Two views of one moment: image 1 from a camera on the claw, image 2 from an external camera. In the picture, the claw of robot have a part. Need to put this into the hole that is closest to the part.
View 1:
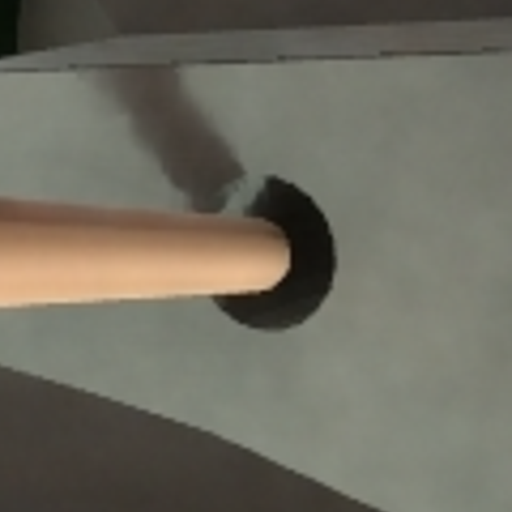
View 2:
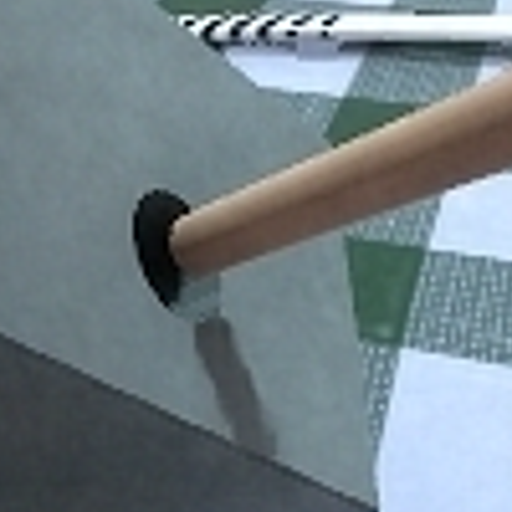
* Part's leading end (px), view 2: (185, 249)
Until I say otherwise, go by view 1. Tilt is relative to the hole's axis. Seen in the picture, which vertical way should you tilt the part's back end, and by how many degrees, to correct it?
Down, 6°
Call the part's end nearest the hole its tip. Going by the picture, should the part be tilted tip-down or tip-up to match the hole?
tip-up
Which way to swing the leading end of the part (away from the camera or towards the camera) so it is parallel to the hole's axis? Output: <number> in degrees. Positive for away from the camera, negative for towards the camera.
-10
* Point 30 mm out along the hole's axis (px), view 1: (1, 338)
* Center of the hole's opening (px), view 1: (264, 253)
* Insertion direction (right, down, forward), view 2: [-0.81, 0.45, 0.39]
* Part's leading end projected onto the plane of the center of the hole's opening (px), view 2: (176, 253)
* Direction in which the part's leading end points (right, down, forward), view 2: [-0.73, 0.39, 0.56]
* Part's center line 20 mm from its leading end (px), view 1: (133, 253)
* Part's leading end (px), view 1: (261, 254)
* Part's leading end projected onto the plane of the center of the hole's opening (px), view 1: (267, 252)
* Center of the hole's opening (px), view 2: (178, 254)
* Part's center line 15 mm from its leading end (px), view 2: (351, 183)
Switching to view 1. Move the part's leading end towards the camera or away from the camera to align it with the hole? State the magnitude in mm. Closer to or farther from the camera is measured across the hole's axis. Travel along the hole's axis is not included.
0 mm
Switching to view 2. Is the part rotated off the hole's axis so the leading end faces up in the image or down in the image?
Up
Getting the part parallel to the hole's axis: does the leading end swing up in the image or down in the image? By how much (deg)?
2° down
